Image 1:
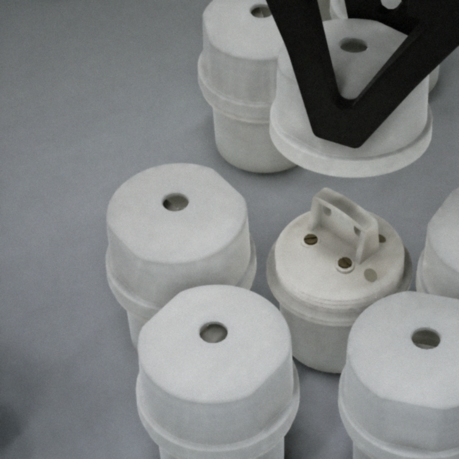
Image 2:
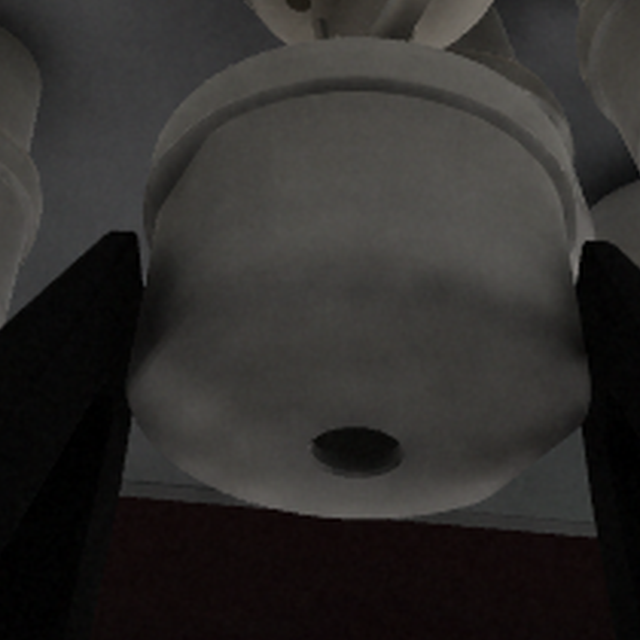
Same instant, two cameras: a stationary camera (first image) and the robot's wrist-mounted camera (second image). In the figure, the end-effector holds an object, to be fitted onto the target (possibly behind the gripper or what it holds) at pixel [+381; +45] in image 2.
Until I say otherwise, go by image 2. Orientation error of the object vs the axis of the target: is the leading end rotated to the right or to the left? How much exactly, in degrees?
Right, 7.0 degrees
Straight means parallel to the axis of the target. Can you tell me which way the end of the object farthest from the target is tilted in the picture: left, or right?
Left
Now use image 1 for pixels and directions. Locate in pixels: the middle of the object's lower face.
(350, 130)
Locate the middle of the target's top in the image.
(345, 204)
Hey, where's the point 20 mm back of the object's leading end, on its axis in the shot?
(352, 76)
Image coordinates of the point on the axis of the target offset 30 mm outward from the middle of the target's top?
(346, 135)
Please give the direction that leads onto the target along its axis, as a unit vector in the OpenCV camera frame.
[0.04, 0.70, 0.71]
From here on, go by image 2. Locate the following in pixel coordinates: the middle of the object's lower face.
(360, 194)
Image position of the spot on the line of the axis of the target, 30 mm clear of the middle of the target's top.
(413, 209)
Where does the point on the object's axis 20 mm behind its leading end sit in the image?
(357, 345)
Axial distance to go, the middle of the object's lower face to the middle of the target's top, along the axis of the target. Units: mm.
26.8 mm
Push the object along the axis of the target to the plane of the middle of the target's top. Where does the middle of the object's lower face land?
(339, 49)
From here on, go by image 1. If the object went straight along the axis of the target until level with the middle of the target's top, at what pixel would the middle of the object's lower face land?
(348, 191)
